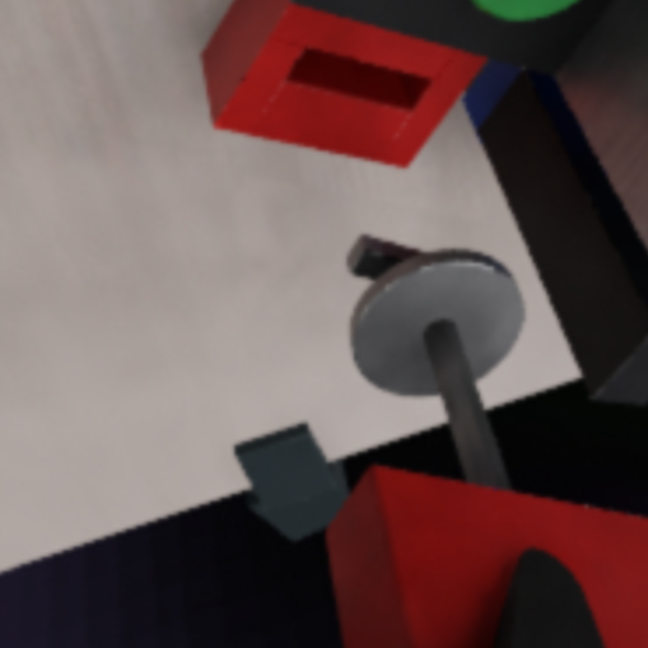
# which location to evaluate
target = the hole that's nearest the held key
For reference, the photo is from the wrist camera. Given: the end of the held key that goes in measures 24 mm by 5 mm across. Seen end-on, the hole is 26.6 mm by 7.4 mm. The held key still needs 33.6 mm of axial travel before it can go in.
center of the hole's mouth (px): x=361, y=80
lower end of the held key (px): x=416, y=257
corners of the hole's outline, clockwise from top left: x=306, y=48, x=433, y=81, x=412, y=110, x=286, y=80
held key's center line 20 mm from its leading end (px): x=449, y=360
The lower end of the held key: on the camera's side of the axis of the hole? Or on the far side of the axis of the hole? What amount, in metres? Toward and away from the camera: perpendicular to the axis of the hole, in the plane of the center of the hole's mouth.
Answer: 0.0061 m to the far side
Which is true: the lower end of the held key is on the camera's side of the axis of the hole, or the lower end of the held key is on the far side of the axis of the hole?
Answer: far side
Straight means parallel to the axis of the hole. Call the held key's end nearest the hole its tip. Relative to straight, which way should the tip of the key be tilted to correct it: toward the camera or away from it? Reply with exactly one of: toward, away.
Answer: toward
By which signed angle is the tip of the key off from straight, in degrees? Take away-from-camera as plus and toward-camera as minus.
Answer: +10°
